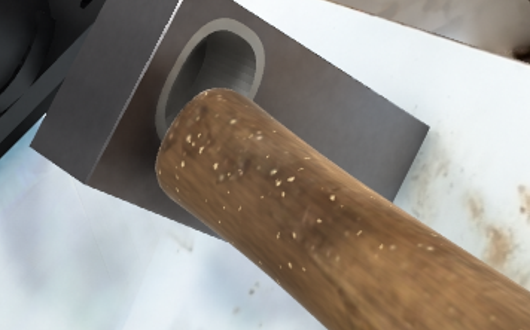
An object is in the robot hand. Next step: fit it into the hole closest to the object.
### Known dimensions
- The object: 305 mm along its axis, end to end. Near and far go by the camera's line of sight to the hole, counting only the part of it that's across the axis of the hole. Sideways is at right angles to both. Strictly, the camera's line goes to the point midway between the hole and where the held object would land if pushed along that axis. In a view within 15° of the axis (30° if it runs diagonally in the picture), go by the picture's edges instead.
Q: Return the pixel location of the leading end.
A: x=196, y=138
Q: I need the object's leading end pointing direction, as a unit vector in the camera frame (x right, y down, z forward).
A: [-0.51, -0.29, 0.81]
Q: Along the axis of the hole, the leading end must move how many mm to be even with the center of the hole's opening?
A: 6.5 mm
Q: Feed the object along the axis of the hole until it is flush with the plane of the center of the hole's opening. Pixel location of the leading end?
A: x=182, y=130
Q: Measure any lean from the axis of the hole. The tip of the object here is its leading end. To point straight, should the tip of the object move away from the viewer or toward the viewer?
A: toward
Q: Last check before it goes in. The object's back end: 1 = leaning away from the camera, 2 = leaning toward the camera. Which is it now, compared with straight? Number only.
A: 2
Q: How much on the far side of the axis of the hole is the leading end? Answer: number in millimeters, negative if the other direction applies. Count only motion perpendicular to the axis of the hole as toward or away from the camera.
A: -2.7
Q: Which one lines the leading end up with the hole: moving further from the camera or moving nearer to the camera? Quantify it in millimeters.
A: 2.7 mm further
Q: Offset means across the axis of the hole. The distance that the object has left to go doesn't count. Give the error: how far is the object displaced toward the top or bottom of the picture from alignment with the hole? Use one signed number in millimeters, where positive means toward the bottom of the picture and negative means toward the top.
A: +12.9 mm
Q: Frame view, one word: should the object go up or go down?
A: up
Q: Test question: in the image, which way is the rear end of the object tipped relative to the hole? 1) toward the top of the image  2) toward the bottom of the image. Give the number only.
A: 2
